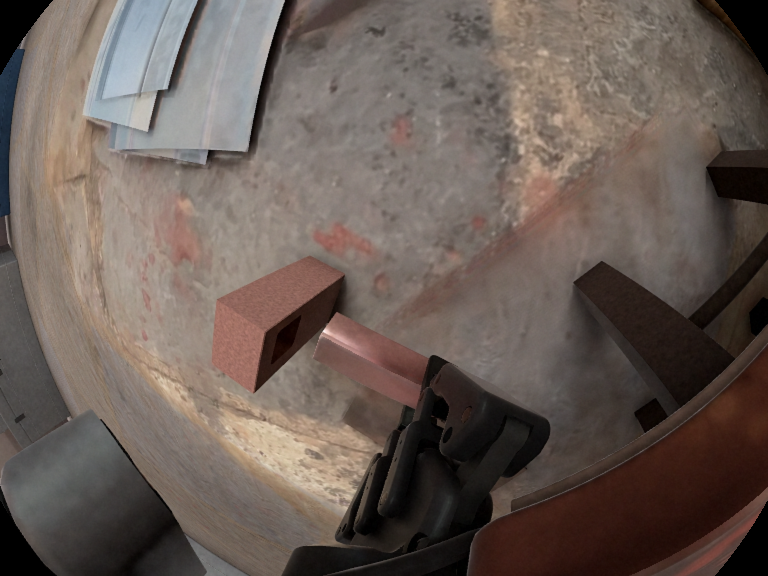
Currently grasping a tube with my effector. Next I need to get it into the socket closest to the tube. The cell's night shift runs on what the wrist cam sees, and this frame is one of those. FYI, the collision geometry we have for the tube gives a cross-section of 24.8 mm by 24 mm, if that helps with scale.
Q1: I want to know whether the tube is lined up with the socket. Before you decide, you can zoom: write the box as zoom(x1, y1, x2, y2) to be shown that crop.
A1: zoom(210, 220, 430, 440)
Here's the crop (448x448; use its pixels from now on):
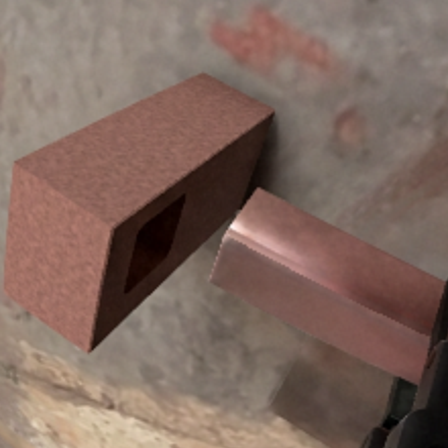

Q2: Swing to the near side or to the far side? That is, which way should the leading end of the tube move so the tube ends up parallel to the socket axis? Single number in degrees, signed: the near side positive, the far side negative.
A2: -4.3

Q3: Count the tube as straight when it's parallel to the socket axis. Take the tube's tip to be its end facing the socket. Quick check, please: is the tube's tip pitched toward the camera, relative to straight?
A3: Yes

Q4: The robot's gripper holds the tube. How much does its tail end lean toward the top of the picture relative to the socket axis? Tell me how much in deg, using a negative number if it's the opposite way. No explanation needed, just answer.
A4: +1.2

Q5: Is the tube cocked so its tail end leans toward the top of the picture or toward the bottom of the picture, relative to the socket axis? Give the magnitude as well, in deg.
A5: 1.2 degrees up

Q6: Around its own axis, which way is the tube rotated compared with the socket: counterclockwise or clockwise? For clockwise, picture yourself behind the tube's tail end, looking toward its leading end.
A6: Counterclockwise

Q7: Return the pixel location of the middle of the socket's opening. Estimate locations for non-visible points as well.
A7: (155, 243)

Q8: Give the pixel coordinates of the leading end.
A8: (233, 234)

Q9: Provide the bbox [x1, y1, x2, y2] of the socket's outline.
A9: [122, 190, 188, 298]

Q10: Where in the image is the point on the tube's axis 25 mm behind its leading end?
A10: (308, 273)

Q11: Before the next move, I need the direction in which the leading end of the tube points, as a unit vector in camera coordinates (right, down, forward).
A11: [-0.89, -0.45, 0.03]

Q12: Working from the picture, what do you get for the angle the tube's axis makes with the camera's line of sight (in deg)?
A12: 82.4

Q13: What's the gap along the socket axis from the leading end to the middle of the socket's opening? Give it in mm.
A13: 19.2 mm

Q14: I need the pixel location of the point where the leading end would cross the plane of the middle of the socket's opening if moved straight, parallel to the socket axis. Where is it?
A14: (179, 203)
